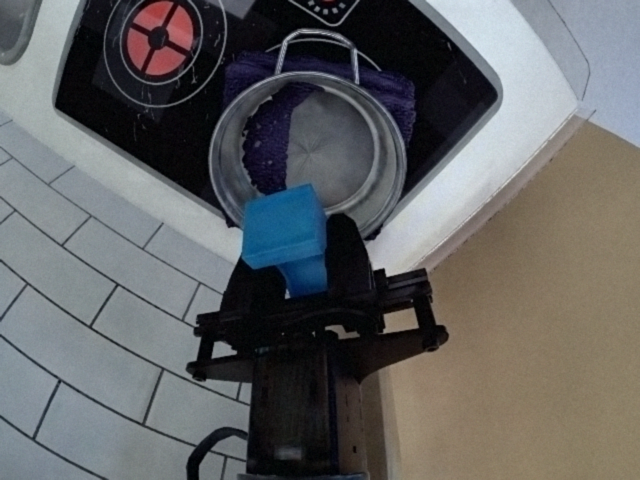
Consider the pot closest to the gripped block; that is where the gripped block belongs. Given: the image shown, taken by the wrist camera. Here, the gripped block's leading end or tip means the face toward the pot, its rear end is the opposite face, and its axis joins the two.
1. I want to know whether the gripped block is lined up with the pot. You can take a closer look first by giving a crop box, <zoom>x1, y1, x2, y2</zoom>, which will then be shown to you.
<zoom>150, 0, 510, 360</zoom>
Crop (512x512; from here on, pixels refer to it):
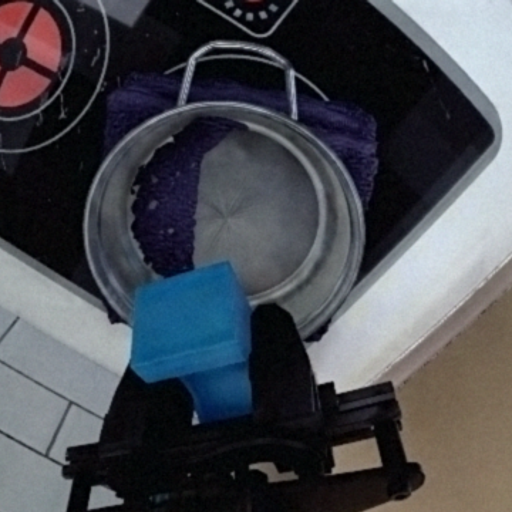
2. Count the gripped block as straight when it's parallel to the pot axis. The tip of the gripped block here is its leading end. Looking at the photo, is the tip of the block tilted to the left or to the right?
To the left.
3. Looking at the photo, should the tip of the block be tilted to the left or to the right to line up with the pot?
To the right.
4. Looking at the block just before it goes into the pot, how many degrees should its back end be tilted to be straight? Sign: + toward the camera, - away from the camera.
+18.5°
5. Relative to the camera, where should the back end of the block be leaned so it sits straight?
Toward the camera
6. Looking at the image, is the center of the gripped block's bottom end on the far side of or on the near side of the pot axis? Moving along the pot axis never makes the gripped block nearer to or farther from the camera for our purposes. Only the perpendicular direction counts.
far side
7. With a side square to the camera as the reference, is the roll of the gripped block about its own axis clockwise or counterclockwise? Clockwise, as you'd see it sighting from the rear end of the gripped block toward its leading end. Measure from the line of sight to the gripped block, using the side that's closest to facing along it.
counterclockwise
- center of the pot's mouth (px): (220, 247)
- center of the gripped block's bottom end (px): (216, 331)
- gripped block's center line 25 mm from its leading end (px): (221, 397)
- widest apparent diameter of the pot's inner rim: 271 px
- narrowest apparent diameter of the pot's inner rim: 248 px
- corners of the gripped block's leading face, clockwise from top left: (135, 286), (228, 258), (278, 365), (208, 381)
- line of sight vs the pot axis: 23.5 degrees
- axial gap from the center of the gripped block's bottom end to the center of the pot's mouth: 15.2 mm
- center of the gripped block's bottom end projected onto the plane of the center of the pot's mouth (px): (220, 308)
